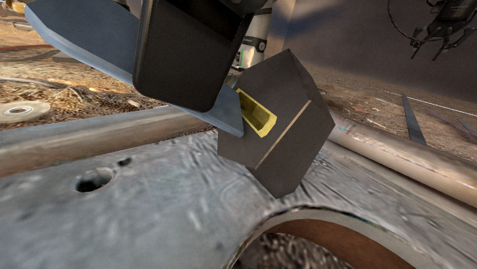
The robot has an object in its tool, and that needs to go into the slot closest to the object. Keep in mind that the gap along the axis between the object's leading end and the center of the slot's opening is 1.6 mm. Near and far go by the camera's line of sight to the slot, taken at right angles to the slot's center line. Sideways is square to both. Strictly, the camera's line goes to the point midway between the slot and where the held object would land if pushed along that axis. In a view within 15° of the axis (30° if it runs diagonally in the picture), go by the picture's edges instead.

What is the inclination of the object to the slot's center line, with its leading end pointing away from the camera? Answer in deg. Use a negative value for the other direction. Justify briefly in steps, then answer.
Leading end at (238, 113)
50 mm back along its center line: (122, 40)
If it were straight, that would be at (119, 50)
The difference has a component of 0.7 px closer to the camera
At about 0.77 px/mm, that's 0.7 / 0.77 = 0.9 mm
Its tail end leans asin(0.9 / 50) = 1° that way, so its leading end points farther from the camera
Final answer: 1

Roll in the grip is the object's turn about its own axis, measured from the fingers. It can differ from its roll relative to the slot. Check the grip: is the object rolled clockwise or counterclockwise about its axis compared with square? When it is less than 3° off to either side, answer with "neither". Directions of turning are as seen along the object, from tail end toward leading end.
Clockwise

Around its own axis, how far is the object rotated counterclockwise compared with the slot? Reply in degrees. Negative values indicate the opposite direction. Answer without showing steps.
-25

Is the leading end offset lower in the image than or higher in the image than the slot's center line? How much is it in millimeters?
Lower, 4.6 mm

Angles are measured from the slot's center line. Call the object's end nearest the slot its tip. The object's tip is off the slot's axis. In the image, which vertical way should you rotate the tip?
Up

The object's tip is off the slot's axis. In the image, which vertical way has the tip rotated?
Down

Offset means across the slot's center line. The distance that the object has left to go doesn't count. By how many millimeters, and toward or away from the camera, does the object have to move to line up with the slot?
3.1 mm toward the camera.

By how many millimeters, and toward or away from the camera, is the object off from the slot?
3.1 mm away from the camera.
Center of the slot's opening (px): (247, 108)
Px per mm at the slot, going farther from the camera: 1.1
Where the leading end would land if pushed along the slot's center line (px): (240, 114)
